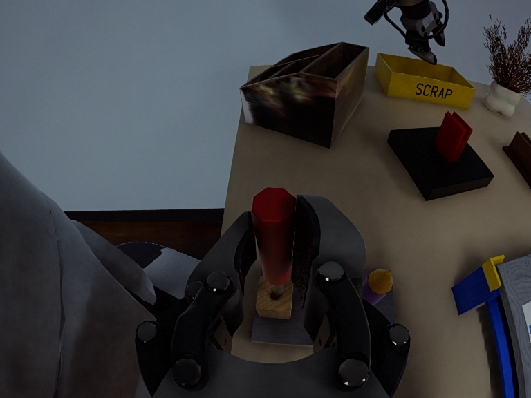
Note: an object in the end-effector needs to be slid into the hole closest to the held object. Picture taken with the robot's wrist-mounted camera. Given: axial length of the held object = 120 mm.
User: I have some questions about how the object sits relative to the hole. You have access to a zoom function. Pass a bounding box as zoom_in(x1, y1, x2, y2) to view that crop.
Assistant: zoom_in(230, 230, 330, 330)
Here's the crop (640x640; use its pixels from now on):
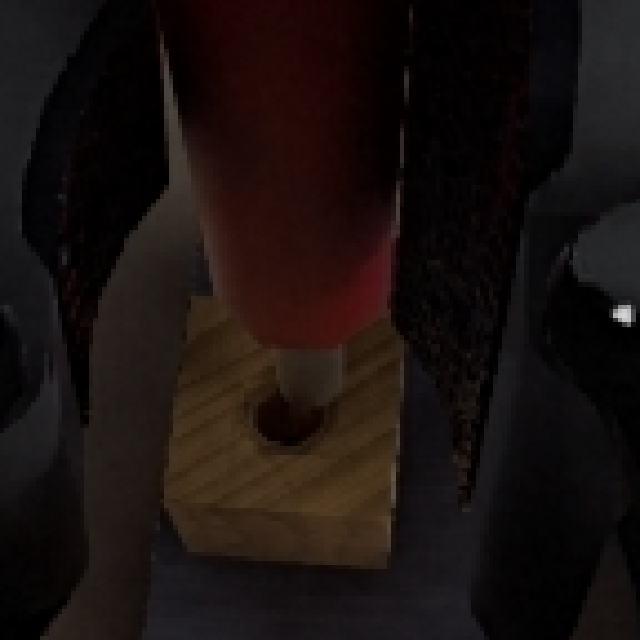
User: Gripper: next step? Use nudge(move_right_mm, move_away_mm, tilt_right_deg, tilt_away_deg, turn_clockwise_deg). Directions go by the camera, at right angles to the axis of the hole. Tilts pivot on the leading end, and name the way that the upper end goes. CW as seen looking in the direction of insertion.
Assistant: nudge(-3.5, 0.0, -1, 2, 0)
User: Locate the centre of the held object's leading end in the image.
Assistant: x=310, y=378
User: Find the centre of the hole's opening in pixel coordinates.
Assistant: x=286, y=404
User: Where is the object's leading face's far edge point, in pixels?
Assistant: x=305, y=347
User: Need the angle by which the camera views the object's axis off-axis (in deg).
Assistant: 17
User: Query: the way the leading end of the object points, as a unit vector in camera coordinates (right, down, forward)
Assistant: [0.06, 0.60, 0.80]
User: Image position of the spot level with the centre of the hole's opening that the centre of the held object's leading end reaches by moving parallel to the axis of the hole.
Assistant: x=312, y=401
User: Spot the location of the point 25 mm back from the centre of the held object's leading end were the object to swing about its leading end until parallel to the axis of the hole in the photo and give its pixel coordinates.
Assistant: x=302, y=312
